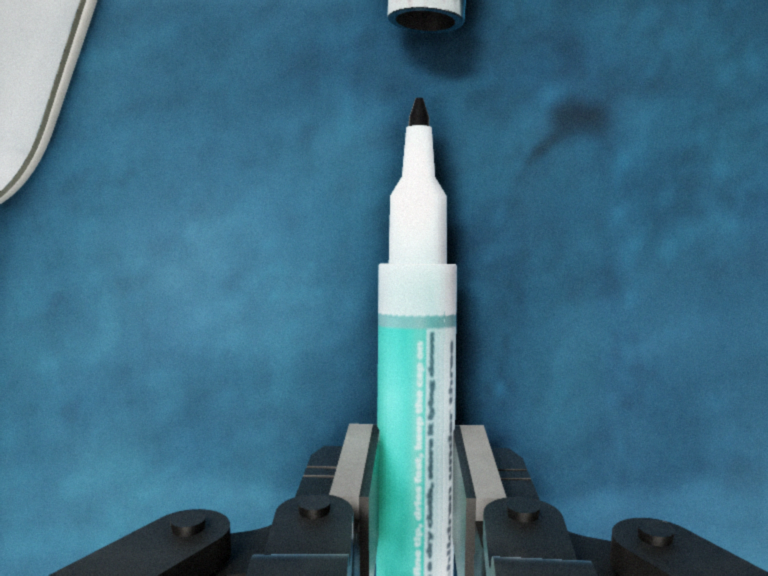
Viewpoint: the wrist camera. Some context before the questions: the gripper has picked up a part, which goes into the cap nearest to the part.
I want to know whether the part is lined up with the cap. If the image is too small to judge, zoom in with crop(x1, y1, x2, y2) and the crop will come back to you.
crop(290, 0, 580, 290)
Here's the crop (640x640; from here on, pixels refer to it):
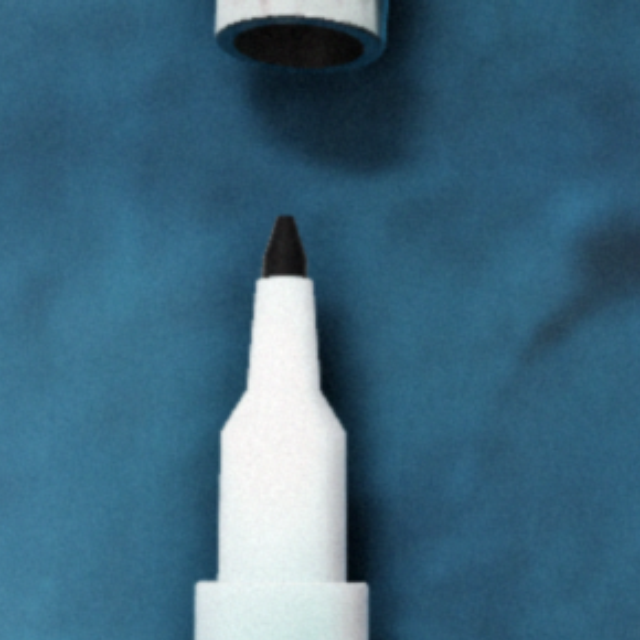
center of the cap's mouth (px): (298, 46)
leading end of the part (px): (285, 217)
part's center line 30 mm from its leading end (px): (282, 539)
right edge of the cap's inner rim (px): (365, 50)
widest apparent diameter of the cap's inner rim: 132 px
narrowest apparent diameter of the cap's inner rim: 44 px
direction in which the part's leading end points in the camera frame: [0.01, -1.00, -0.03]
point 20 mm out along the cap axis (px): (283, 260)
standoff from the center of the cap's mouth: 16.4 mm
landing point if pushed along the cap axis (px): (298, 39)
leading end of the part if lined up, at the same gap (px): (286, 221)
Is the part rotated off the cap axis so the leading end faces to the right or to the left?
left
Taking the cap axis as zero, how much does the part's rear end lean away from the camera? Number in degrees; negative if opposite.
0
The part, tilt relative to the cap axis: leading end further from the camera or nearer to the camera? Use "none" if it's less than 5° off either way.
none
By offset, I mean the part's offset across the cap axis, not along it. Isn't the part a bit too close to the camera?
Yes
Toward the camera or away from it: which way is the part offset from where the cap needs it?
Toward
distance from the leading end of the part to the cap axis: 2.0 mm
